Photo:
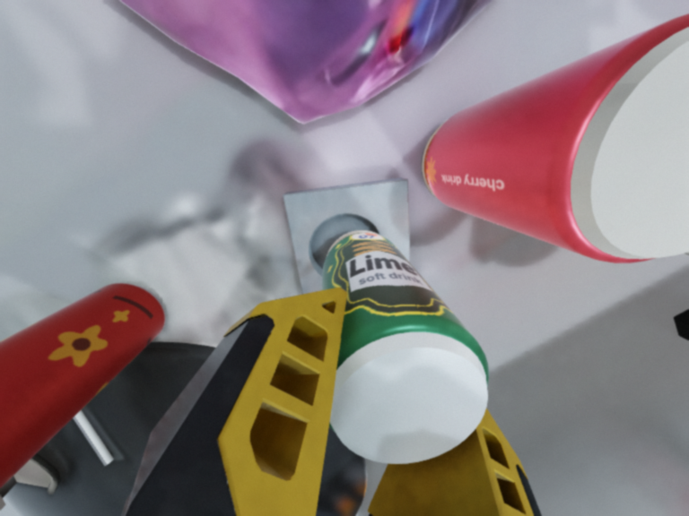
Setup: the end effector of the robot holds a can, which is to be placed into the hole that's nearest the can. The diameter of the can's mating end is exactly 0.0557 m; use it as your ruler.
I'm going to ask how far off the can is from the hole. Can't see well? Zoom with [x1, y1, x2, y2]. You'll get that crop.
[160, 156, 520, 516]
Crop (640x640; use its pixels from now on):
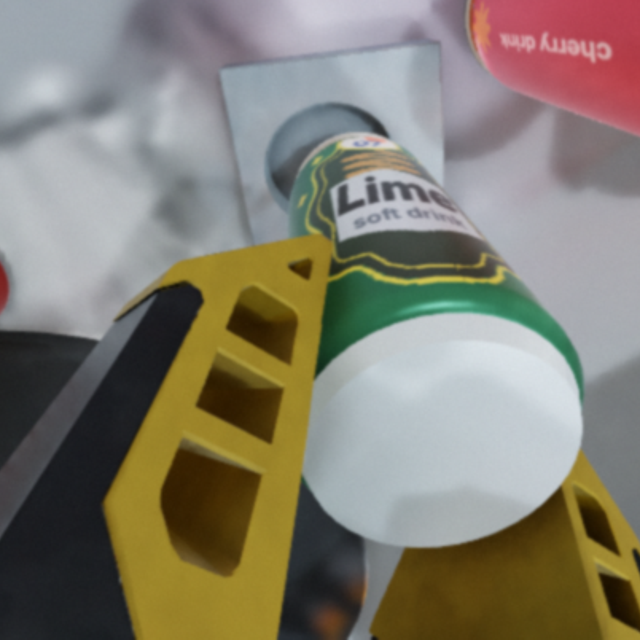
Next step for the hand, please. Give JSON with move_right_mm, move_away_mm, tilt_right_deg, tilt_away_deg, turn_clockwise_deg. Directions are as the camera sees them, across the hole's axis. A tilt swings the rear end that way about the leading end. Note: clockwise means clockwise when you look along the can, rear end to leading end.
{"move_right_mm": -8.5, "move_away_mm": -11.2, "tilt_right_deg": -1, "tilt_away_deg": 0, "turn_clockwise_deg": 0}
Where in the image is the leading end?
(356, 192)
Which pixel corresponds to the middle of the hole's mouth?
(331, 168)
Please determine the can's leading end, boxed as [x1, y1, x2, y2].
[294, 131, 417, 247]
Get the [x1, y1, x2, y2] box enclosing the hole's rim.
[264, 102, 397, 228]
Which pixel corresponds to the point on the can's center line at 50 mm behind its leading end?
(375, 249)
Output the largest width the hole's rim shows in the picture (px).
134 px
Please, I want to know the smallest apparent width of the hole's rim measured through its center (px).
126 px
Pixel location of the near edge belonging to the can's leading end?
(344, 133)
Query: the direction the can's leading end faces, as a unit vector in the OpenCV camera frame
[-0.06, -0.34, 0.94]
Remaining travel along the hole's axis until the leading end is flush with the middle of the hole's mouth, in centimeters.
0.46 cm
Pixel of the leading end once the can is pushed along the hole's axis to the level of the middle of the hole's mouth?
(355, 188)
